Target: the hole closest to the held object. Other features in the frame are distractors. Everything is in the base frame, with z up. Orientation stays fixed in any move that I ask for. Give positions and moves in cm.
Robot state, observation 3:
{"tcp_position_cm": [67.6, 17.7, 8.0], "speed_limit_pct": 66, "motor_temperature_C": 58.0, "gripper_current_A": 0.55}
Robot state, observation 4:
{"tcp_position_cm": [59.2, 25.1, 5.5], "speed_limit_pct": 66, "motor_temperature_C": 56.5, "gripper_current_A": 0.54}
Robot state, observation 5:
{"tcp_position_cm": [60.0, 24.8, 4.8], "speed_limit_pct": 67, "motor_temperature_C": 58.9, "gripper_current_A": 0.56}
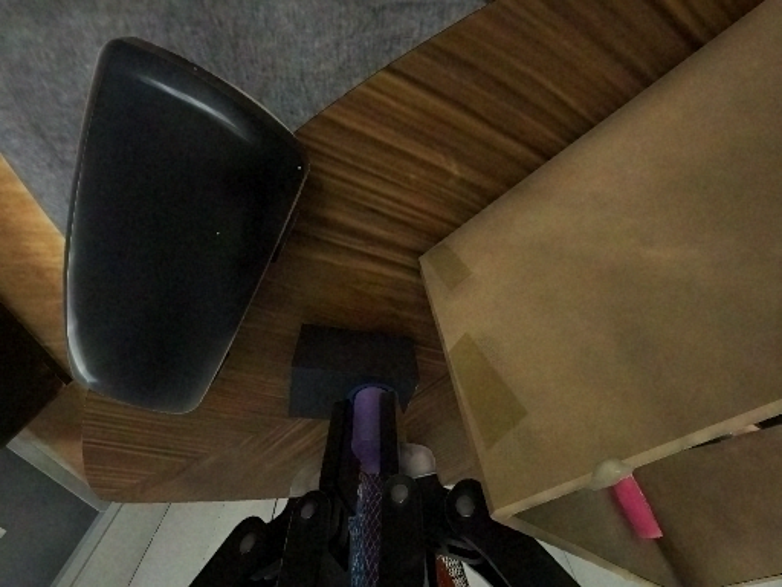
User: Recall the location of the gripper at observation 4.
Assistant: [59.2, 25.1, 5.5]
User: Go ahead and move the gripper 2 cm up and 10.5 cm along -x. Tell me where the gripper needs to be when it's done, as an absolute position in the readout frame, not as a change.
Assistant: [49.5, 24.8, 6.8]
